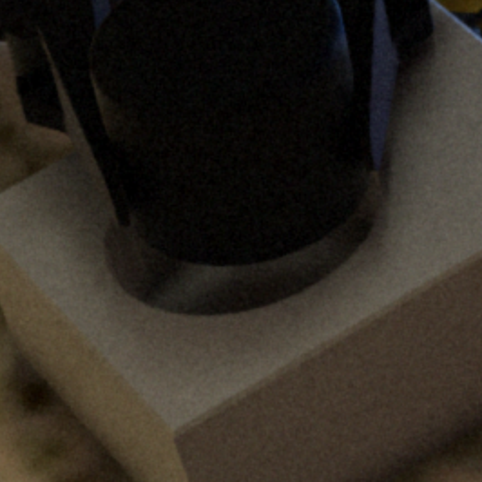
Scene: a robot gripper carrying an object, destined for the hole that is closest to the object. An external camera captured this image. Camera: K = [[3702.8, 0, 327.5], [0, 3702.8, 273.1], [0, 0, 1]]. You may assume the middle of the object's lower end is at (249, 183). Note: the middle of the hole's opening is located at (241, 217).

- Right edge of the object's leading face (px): (369, 150)
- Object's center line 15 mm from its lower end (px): (226, 89)
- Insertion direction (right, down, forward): [0.23, 0.73, 0.64]
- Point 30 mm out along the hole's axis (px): (180, 30)
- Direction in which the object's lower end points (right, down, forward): [0.17, 0.74, 0.65]
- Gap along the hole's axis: 4 mm
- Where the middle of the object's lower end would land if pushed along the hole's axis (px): (256, 206)
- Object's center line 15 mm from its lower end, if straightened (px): (219, 90)

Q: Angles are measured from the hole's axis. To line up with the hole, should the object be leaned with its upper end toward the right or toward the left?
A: Its upper end should be leaned toward the left.

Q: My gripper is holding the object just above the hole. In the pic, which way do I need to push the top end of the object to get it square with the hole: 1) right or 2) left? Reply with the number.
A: 2

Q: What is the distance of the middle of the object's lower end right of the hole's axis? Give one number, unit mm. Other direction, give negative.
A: 2

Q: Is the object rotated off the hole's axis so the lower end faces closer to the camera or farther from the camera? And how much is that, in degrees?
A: 0.8° farther

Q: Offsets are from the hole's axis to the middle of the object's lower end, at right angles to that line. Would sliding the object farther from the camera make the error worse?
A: Yes

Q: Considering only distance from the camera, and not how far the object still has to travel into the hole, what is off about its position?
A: It is too far from the camera
